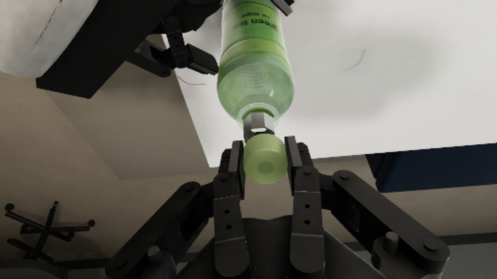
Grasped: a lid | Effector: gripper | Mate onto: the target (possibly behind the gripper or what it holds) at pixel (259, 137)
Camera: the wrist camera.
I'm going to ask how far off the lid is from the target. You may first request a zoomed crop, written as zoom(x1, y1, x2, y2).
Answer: zoom(220, 110, 320, 210)
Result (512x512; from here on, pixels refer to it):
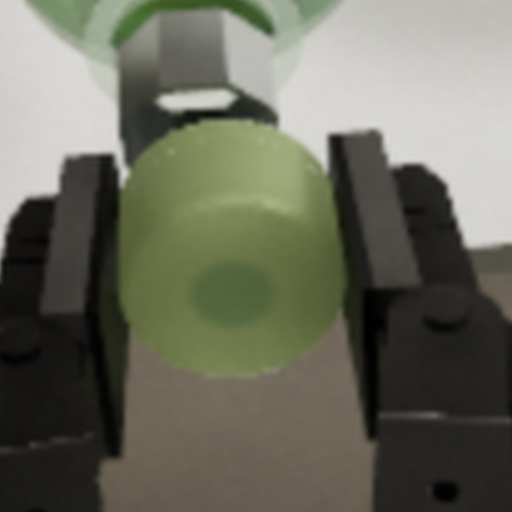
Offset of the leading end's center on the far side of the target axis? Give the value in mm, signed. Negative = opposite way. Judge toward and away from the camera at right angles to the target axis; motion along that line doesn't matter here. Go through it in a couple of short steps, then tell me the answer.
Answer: Leading end at (226, 212), target at (199, 139)
Gap along the axis ≈ 13.8 mm
Pushed straight on, it lands at (220, 135)
Its miss has a component of 2.5 px closer to the camera
Scale that way ≈ 4.69 px/mm
Offset = 2.5 / 4.69 = 0.5 mm
=> -0.5
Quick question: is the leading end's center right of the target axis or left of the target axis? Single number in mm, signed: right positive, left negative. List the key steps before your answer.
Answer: Leading end at (226, 212), target at (199, 139)
Gap along the axis ≈ 13.8 mm
Pushed straight on, it lands at (220, 135)
Its miss has a component of 21.1 px right
Scale that way ≈ 7.1 px/mm
Offset = 21.1 / 7.1 = 3.0 mm
=> 3.0
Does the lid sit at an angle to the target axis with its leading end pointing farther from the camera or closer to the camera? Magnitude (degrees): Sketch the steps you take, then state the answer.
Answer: If it were straight, the lid would be seen about 52° from end-on
It's seen about 35° from end-on
Its back end leans 52 - 35 = 17° closer to the camera, so its leading end points farther from the camera
=> 17° farther
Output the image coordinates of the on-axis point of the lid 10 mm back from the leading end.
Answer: (229, 256)
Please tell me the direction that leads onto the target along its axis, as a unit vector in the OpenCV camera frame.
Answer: [-0.03, -0.75, 0.66]
